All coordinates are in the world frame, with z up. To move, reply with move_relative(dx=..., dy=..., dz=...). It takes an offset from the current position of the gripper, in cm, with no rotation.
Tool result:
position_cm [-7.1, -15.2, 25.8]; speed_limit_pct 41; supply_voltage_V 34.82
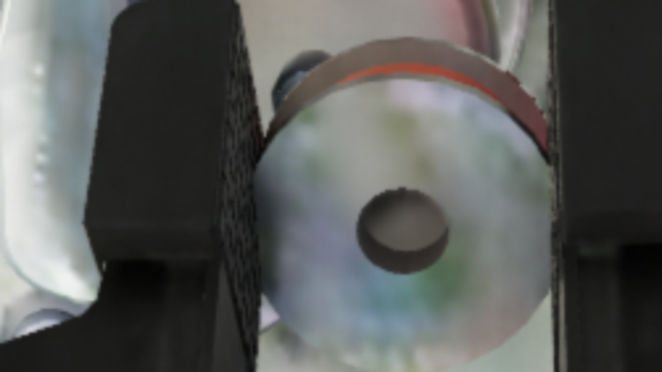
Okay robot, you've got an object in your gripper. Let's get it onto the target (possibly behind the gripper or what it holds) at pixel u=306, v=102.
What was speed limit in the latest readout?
41%
